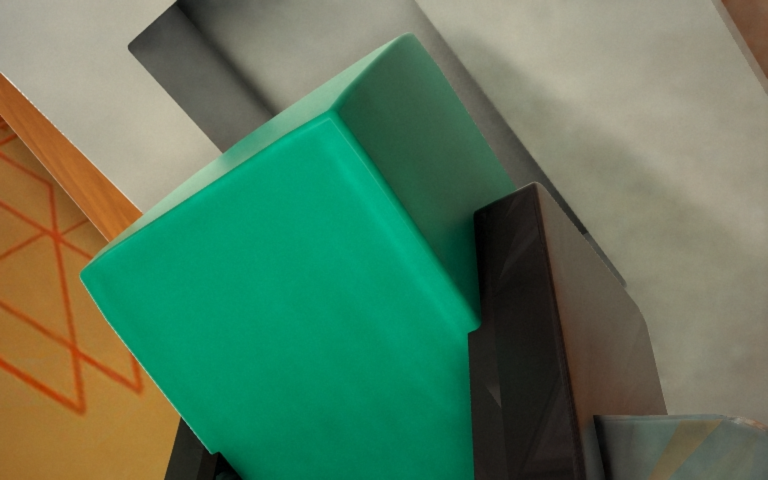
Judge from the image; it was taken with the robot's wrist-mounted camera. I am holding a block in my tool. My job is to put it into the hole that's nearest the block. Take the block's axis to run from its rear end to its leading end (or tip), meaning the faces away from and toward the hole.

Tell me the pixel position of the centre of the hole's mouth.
(386, 172)
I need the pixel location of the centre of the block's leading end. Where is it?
(454, 318)
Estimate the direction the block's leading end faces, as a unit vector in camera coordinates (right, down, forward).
[0.24, -0.41, 0.88]
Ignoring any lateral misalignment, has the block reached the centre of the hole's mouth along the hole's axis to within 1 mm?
No
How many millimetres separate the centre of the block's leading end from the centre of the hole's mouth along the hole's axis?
17 mm
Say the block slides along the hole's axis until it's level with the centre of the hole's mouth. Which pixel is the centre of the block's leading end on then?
(462, 236)
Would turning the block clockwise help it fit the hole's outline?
No.
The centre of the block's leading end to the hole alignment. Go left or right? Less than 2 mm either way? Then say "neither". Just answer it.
Left
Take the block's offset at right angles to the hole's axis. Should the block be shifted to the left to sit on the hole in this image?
Yes
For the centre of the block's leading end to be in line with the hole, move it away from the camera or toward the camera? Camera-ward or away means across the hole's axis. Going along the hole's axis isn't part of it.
Toward
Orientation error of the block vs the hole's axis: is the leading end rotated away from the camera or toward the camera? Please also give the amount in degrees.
Away, 7°
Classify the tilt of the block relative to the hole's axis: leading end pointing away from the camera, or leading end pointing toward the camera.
Away
